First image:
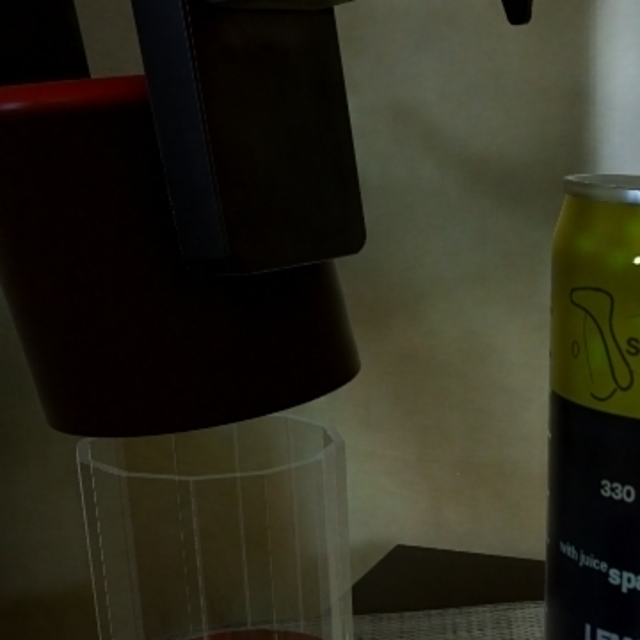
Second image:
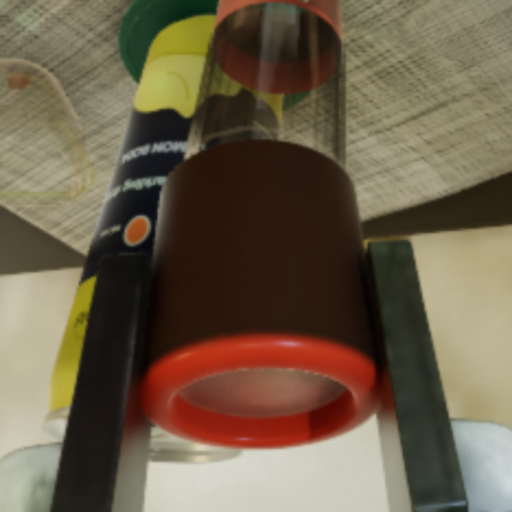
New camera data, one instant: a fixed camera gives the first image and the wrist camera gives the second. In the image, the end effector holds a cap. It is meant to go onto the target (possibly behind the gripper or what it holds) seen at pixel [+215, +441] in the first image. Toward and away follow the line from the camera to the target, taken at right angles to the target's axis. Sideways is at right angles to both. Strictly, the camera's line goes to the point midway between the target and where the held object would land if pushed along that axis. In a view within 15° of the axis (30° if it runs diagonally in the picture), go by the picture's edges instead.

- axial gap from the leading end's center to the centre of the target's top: 7.1 mm
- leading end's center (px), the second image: (259, 204)
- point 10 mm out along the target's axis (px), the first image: (209, 367)
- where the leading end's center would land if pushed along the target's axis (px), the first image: (215, 442)
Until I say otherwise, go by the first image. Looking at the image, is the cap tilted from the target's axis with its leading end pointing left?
no
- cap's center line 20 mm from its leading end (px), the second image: (258, 300)
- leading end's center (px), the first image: (210, 390)
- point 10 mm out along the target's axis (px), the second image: (258, 218)
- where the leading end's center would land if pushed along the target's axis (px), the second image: (262, 174)
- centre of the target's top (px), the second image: (263, 174)
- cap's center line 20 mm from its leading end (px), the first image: (171, 234)
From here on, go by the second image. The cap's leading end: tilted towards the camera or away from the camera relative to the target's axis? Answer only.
away
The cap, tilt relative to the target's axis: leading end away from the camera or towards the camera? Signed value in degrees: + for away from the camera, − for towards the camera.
7.1
